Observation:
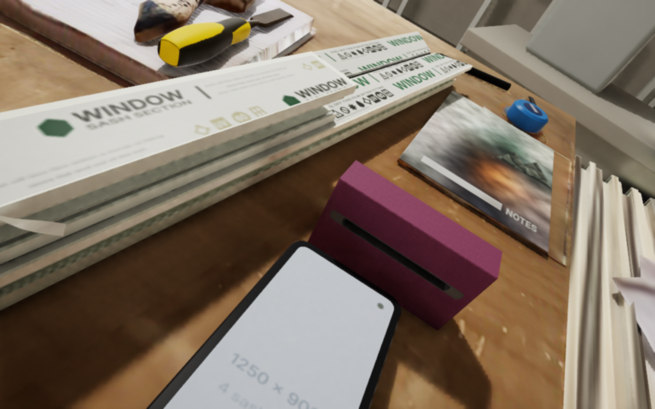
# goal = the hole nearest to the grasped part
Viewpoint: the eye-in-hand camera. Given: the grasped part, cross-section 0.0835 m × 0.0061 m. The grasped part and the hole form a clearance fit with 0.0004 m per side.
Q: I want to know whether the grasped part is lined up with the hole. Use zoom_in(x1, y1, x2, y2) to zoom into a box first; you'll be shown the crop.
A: zoom_in(220, 69, 560, 409)
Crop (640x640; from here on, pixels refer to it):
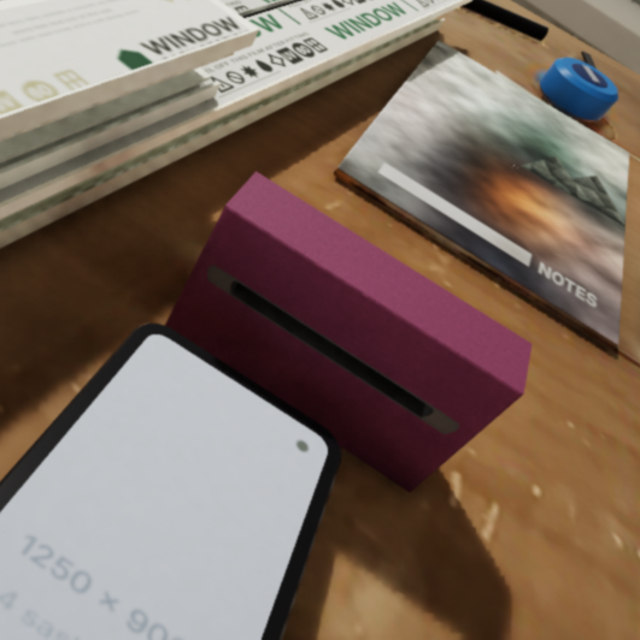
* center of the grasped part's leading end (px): [243, 380]
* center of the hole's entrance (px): [328, 348]
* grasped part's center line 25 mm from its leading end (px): [218, 423]
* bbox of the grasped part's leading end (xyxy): [161, 322, 330, 436]
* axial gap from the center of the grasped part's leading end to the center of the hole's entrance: 20.7 mm
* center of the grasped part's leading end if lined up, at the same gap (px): [309, 385]
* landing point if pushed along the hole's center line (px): [265, 345]

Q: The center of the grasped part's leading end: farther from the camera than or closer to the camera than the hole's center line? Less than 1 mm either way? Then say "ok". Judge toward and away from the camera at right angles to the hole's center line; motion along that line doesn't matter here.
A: farther

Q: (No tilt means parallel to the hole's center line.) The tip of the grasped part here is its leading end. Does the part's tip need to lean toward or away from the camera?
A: It needs to lean toward the camera.

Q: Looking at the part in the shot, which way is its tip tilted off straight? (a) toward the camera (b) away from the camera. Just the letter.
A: b

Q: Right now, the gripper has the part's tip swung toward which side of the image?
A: Left

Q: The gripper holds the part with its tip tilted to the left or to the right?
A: The tip is tilted to the left.

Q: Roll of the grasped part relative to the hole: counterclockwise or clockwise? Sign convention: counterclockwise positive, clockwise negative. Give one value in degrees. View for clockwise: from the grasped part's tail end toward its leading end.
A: 0
